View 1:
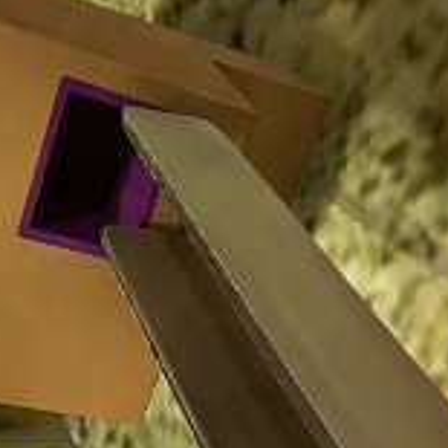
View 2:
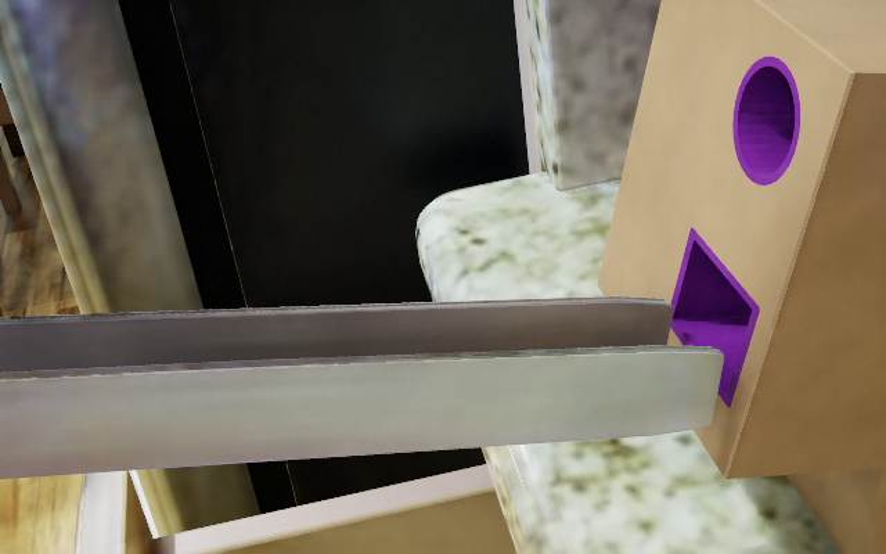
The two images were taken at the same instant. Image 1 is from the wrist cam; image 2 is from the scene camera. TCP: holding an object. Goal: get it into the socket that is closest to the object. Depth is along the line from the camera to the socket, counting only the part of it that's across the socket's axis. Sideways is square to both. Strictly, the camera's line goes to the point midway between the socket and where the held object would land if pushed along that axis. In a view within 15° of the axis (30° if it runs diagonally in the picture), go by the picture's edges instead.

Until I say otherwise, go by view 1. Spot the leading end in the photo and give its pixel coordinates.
(154, 178)
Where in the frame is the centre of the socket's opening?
(100, 176)
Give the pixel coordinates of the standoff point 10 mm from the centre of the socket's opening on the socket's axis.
(111, 197)
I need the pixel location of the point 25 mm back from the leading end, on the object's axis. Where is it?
(189, 233)
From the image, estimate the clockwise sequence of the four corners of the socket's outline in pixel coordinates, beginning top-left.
(68, 90), (173, 125), (129, 253), (28, 227)
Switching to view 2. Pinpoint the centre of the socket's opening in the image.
(709, 315)
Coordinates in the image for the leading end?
(689, 361)
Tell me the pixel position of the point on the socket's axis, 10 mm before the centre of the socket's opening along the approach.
(663, 316)
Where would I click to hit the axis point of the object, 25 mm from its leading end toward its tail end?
(571, 366)
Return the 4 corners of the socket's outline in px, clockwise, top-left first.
(694, 239), (752, 309), (726, 395), (672, 320)
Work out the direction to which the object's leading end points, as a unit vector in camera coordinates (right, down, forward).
[0.96, -0.03, 0.28]
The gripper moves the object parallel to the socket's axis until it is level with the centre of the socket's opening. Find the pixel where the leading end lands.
(708, 360)
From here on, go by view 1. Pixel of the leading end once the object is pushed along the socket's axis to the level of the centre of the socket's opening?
(149, 170)
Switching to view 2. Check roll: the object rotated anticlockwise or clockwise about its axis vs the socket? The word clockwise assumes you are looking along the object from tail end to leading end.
Anticlockwise
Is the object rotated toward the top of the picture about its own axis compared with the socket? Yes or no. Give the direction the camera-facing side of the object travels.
Yes
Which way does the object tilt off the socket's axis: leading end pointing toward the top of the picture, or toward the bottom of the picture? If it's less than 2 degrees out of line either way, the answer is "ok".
ok
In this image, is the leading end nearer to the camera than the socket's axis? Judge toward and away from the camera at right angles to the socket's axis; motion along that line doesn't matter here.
No
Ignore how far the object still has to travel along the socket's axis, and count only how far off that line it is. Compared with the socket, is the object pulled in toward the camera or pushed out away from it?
Pushed out
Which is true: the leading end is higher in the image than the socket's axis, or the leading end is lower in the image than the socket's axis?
Lower
